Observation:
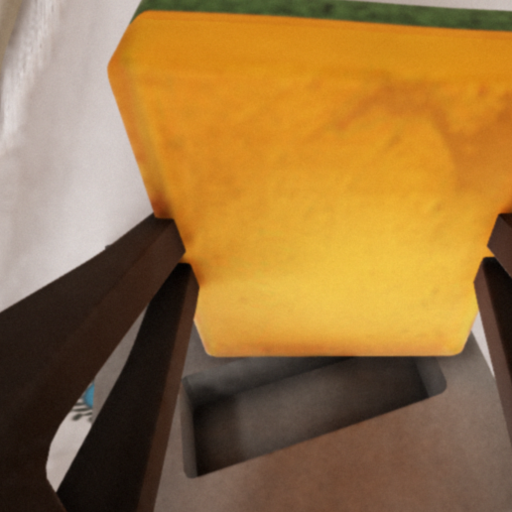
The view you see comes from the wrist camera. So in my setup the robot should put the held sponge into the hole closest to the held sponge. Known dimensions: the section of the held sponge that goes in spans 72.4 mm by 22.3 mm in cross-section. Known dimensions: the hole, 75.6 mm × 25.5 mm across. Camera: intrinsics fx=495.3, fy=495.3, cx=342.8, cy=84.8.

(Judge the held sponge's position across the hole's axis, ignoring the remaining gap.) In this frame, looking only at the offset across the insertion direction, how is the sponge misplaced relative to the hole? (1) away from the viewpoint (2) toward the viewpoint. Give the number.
1

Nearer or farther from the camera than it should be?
farther

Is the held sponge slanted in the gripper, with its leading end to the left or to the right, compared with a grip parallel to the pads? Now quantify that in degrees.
Left, 1°

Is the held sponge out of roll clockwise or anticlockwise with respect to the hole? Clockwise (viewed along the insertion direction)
Clockwise
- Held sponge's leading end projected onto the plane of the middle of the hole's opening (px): (333, 338)
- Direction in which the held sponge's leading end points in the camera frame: [-0.03, 0.76, 0.65]

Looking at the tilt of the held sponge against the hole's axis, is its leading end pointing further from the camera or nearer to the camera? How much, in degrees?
Further, 1°
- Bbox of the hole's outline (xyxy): [178, 308, 450, 482]
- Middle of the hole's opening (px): (314, 384)
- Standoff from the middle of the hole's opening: 12.4 mm
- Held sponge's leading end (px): (334, 320)
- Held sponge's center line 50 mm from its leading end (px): (339, 222)
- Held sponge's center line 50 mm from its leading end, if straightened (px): (338, 219)
